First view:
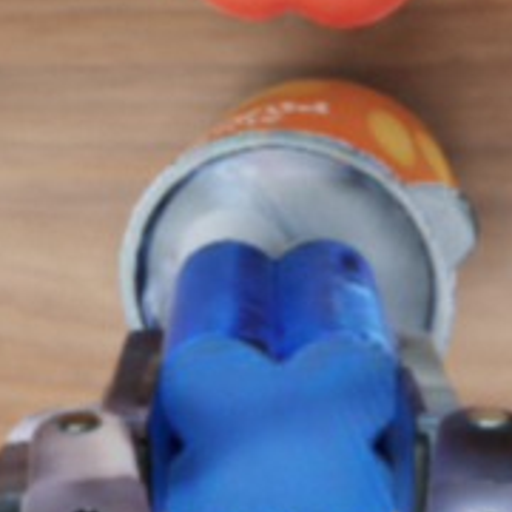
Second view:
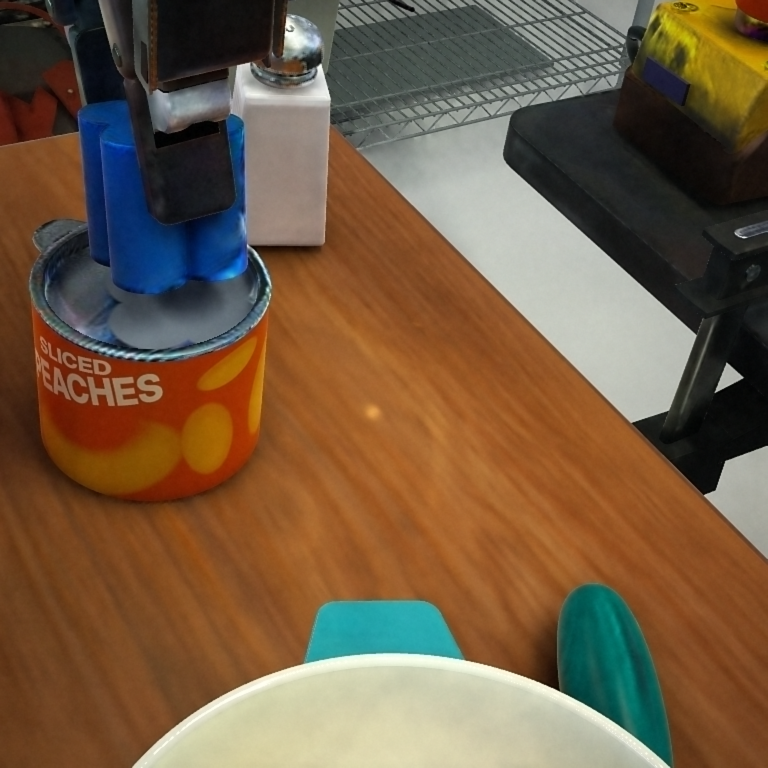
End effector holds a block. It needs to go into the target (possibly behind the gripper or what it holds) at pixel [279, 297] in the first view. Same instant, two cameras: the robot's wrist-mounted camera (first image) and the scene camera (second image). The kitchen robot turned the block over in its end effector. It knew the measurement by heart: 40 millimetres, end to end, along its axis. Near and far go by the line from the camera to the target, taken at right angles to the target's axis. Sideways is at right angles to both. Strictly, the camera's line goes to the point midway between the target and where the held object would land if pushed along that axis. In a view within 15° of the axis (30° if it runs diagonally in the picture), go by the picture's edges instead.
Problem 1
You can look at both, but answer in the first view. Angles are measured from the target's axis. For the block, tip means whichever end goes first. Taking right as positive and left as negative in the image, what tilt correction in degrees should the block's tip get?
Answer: 11.1°
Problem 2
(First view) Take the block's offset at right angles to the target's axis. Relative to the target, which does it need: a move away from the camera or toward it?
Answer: toward
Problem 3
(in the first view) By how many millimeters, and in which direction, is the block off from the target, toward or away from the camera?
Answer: 4.3 mm away from the camera
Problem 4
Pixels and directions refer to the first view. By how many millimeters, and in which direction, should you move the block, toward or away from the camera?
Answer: 4.3 mm toward the camera
